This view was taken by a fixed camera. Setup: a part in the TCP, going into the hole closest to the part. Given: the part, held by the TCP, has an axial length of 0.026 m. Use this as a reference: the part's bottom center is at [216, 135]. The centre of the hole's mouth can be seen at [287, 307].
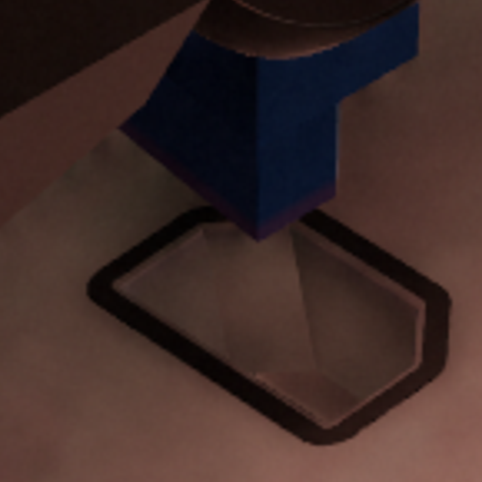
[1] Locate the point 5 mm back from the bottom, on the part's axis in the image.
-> [216, 72]
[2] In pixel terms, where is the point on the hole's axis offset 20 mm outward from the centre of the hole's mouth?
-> [237, 43]
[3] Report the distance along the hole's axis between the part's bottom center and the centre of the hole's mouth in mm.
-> 9.1 mm
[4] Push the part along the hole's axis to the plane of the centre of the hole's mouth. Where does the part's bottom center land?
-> [239, 253]
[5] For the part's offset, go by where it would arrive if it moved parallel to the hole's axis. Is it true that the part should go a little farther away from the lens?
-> No
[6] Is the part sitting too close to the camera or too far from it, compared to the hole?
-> Too far
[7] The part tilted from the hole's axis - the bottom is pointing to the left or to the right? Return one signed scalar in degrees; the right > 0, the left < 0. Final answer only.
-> -8
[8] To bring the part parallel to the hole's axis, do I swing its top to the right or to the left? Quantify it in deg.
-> Left, 8°
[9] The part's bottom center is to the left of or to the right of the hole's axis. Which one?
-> Left
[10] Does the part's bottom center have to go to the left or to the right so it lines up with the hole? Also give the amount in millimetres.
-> Right, 2.2 mm
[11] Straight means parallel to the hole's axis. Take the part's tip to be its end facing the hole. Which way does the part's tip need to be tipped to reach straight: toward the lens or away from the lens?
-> Toward the lens, by 5°.
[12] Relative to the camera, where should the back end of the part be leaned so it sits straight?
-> Away from the camera
